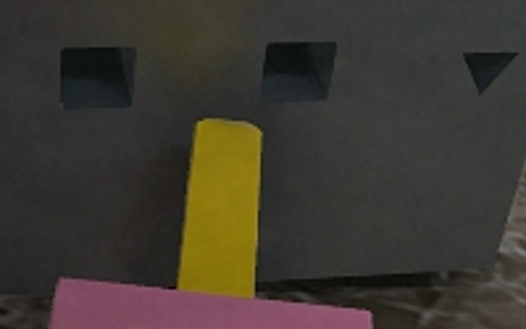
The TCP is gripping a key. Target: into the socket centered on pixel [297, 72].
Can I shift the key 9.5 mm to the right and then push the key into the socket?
No. Tilt the key's back end 11° to the right and 9° away from the viewer, pivoting on its leading end. Then make that move, and push it straight in.
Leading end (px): (226, 138)
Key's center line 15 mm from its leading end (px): (219, 221)
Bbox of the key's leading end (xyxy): [196, 111, 256, 163]
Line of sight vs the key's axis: 33°
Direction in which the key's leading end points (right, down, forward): [0.04, -0.63, 0.78]
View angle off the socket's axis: 38°
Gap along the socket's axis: 5.9 mm
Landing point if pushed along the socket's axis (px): (215, 104)
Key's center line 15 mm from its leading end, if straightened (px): (254, 231)
